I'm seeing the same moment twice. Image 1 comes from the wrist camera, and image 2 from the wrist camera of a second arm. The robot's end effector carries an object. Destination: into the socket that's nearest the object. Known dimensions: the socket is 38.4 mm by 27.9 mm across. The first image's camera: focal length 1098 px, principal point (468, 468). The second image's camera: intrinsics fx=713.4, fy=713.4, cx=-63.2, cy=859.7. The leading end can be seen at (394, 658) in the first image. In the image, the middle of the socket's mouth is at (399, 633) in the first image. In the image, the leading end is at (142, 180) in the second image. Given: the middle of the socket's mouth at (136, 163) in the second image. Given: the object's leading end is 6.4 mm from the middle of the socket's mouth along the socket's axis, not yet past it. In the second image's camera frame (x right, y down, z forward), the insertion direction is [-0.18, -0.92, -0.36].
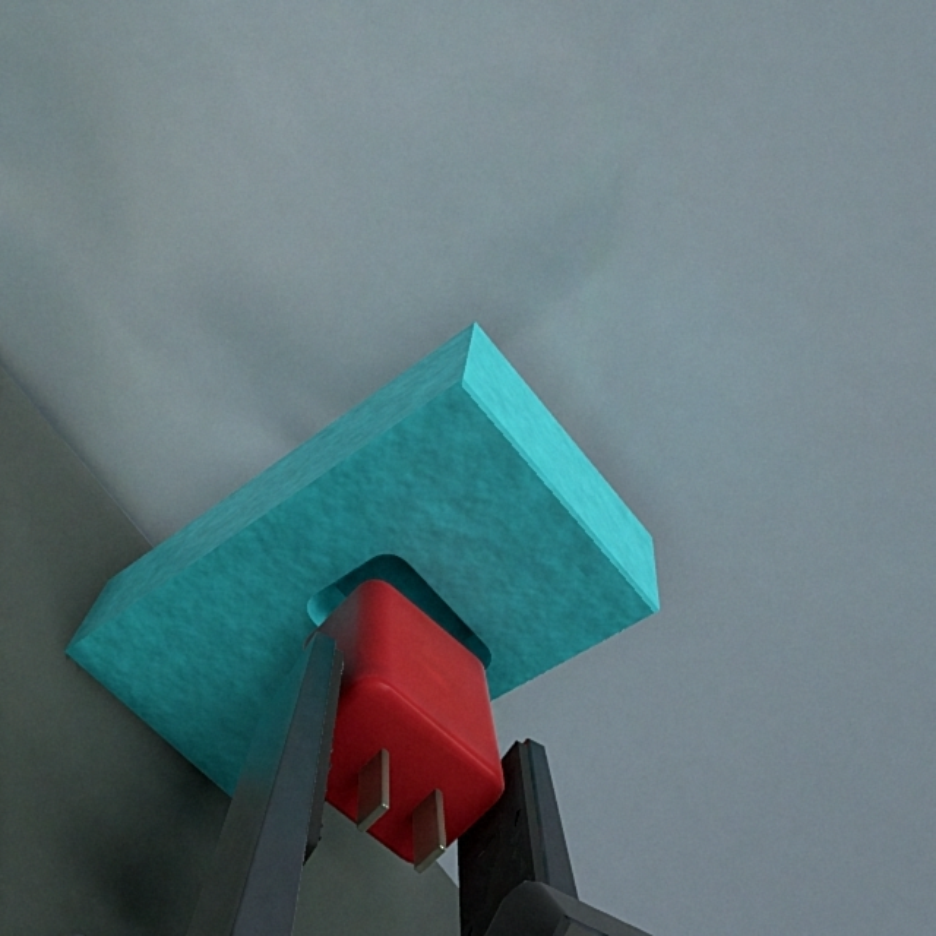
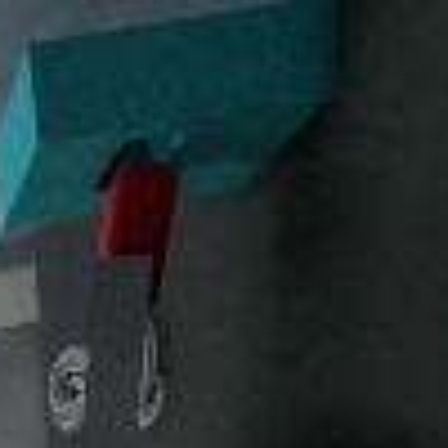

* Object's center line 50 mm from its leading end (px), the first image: (396, 789)
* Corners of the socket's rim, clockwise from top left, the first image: (297, 605), (391, 545), (501, 661), (407, 713)
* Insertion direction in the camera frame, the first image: [0.09, -0.50, 0.86]
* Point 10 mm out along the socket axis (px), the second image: (138, 193)
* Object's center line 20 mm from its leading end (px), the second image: (133, 239)
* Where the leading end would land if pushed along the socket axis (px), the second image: (141, 161)
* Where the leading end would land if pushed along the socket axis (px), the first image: (398, 639)

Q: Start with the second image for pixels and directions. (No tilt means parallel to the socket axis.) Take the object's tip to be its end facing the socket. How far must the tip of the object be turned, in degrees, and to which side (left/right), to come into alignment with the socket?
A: 15 degrees, left

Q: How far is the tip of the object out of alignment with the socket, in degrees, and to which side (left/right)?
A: 15 degrees, right

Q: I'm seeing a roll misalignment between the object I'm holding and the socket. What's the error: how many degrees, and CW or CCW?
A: 8° CCW

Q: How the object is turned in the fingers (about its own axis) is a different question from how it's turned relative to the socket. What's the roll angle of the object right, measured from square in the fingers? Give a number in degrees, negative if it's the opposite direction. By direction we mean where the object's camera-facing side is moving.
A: 12

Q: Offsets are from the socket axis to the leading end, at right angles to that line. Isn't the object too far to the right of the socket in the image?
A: Yes

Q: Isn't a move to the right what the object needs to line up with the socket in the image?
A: No

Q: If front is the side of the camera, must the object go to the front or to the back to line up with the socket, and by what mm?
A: To the back, 1 mm.

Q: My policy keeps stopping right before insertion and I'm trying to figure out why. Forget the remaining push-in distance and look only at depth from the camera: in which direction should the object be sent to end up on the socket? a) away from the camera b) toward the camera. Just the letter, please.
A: a
